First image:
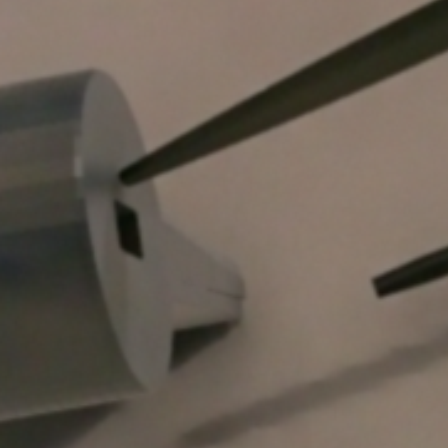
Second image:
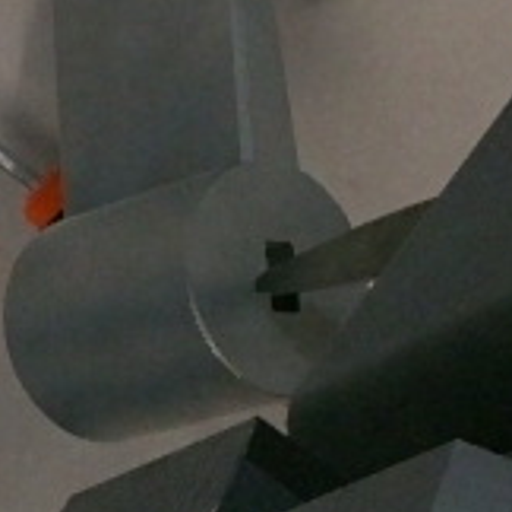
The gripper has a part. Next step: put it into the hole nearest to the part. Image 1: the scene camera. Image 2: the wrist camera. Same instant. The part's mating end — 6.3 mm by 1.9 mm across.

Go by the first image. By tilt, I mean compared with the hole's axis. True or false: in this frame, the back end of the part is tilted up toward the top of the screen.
True

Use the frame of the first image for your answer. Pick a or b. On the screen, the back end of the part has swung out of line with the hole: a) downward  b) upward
b

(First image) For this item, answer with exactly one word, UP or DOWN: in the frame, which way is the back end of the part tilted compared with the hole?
UP

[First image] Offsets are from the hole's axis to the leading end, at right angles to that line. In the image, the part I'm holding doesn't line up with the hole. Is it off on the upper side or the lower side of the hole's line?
upper

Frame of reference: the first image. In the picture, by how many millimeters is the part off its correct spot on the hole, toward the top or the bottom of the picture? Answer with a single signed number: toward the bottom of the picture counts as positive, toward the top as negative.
-4.6 mm

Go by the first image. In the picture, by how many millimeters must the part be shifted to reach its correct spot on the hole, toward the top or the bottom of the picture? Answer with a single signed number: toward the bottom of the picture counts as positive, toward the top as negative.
+4.6 mm
